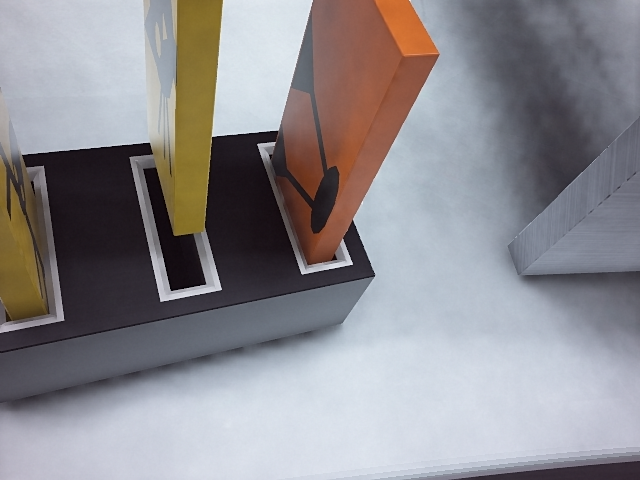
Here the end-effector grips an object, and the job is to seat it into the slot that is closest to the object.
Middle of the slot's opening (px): [173, 220]
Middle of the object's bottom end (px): [174, 180]
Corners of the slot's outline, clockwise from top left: [137, 162], [178, 157], [212, 284], [167, 293]
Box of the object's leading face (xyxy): [147, 132, 204, 237]
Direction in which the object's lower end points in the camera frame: [-0.21, 0.60, 0.77]
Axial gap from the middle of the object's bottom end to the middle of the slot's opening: 5 mm
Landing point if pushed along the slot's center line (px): [174, 192]

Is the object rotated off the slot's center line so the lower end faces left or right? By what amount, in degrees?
Right, 1°

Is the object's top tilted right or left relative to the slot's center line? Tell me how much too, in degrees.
Left, 1°

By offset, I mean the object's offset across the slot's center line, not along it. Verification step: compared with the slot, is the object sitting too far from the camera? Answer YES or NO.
YES

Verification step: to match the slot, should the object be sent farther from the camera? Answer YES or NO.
NO

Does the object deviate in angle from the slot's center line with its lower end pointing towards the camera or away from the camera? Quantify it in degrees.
Towards, 7°
